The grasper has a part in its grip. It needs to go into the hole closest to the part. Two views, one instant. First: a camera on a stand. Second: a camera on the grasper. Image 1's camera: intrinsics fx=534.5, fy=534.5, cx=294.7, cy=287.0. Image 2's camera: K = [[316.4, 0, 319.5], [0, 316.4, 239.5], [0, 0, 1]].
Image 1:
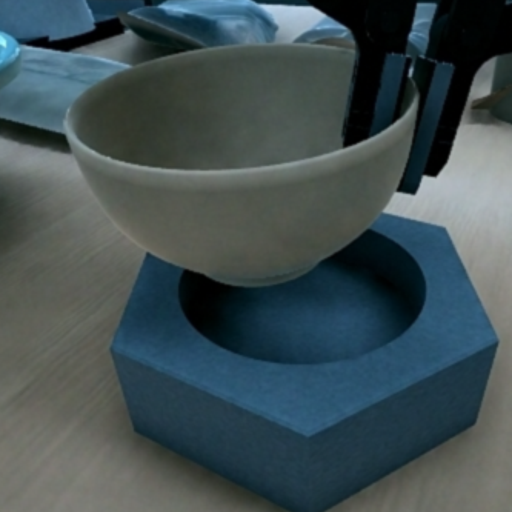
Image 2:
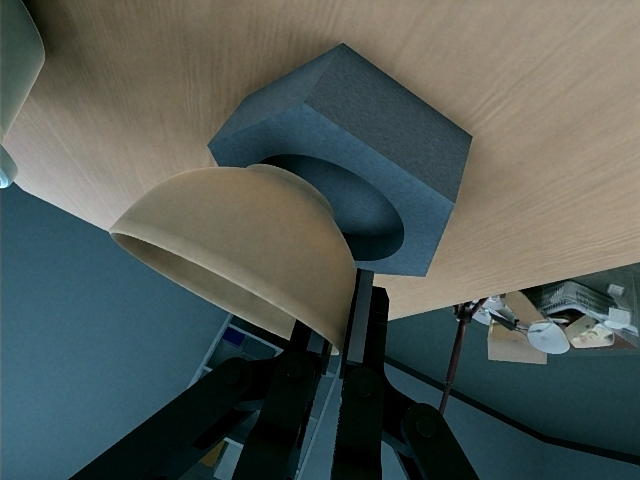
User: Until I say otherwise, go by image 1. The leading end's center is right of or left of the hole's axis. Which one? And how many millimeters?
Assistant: 14.0 mm left
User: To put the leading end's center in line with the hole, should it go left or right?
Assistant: right
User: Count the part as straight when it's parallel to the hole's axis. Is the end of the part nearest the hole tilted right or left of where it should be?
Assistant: right
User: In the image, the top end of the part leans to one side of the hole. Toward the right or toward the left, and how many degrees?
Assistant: Toward the left, 2°
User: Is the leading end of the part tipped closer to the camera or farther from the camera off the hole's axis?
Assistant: farther
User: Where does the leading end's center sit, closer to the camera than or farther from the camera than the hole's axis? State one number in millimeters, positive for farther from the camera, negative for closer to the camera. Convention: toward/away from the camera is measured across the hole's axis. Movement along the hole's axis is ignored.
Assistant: 14.4
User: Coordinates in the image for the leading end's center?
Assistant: (259, 243)
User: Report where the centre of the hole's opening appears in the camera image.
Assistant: (301, 277)
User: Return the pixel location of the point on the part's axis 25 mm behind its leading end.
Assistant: (252, 179)
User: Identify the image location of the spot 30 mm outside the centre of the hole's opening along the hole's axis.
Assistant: (301, 196)
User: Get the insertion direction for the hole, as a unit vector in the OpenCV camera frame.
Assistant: [0.01, 0.80, 0.60]
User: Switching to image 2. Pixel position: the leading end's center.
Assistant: (288, 200)
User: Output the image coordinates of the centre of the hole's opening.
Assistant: (323, 216)
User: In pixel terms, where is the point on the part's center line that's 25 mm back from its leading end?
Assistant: (262, 244)
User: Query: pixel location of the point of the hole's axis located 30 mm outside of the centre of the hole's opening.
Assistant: (298, 267)
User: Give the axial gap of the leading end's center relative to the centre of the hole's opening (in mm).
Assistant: 5.2
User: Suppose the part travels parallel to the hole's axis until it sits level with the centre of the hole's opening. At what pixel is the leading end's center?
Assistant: (292, 192)
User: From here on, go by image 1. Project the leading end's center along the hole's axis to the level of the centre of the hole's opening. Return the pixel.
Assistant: (260, 255)
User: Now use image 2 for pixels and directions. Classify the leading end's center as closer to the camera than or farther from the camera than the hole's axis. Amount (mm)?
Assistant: 6.8 mm closer
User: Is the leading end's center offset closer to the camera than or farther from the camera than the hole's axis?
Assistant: closer
